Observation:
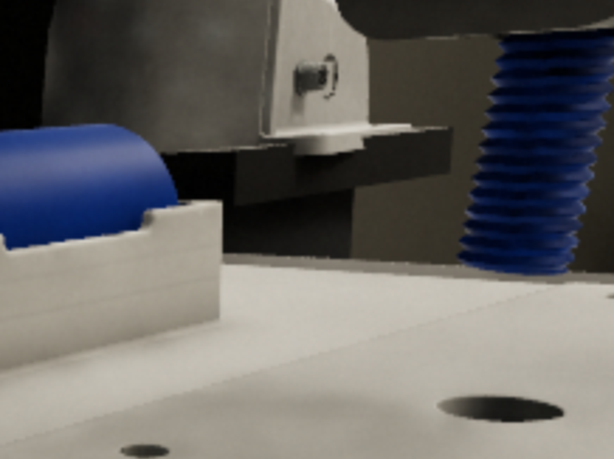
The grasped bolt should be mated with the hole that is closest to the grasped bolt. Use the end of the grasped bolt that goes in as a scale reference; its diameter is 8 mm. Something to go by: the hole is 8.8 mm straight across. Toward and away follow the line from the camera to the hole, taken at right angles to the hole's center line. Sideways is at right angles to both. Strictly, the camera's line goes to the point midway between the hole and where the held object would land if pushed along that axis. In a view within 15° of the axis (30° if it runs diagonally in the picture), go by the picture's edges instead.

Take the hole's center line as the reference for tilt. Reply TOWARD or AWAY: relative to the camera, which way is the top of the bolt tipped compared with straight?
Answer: TOWARD
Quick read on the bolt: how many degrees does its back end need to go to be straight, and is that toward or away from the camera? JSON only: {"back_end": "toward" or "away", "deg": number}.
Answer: {"back_end": "away", "deg": 3}
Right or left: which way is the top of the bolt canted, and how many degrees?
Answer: Right, 6 degrees
